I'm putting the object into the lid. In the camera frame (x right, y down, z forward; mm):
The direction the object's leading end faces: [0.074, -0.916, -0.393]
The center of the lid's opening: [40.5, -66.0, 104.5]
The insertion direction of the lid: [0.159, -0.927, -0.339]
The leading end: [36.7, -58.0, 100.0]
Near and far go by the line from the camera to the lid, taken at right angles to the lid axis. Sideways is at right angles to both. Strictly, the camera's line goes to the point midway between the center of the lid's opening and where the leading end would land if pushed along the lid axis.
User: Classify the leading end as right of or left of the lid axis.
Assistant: left

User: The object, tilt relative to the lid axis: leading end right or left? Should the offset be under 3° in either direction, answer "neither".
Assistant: left

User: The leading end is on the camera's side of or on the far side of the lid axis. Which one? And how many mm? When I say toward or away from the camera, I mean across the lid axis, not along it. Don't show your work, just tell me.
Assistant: 8 mm to the camera's side

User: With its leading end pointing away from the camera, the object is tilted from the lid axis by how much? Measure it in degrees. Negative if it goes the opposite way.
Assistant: -4
